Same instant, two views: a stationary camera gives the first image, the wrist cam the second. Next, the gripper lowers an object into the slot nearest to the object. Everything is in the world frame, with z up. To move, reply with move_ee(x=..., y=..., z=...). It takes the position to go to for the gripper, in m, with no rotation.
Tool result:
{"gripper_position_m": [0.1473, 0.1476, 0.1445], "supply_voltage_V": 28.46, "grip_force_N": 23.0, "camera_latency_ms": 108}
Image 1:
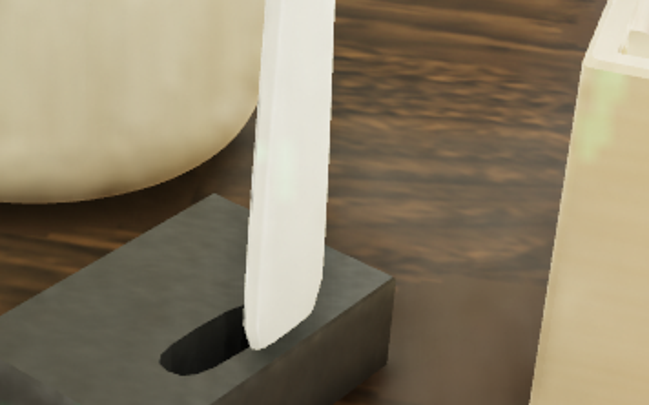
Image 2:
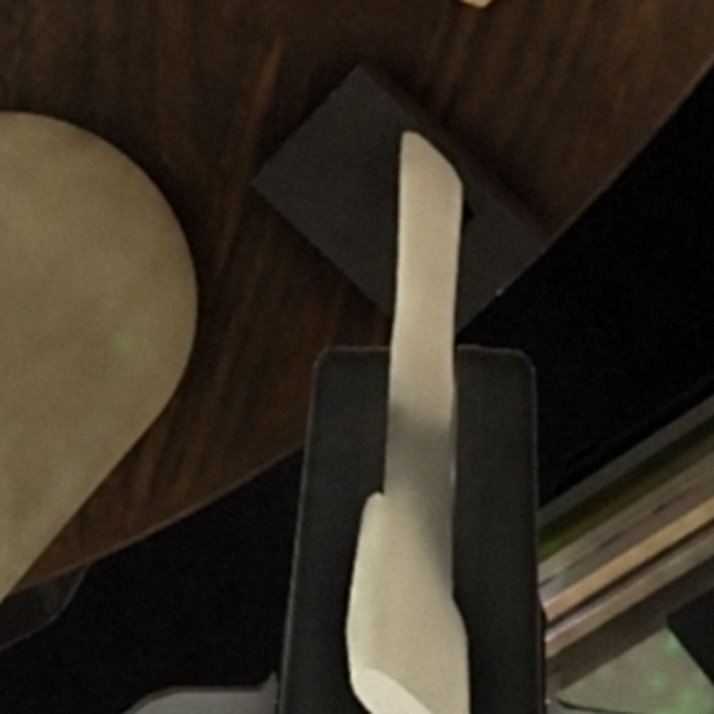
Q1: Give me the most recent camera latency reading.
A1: 108 ms
